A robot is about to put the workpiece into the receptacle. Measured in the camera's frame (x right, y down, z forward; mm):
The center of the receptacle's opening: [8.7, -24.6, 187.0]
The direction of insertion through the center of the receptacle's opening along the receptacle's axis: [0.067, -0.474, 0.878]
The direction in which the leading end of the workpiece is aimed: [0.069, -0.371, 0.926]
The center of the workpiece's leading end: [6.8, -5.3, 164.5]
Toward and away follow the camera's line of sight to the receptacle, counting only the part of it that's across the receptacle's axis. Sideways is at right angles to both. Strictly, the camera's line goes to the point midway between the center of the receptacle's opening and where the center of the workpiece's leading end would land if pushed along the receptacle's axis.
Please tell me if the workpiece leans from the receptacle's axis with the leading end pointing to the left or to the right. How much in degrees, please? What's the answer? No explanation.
0 deg
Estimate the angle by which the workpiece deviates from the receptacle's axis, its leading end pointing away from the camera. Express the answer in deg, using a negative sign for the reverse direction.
6
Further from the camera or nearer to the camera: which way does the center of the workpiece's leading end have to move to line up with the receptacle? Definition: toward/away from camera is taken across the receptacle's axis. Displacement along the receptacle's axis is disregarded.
Nearer
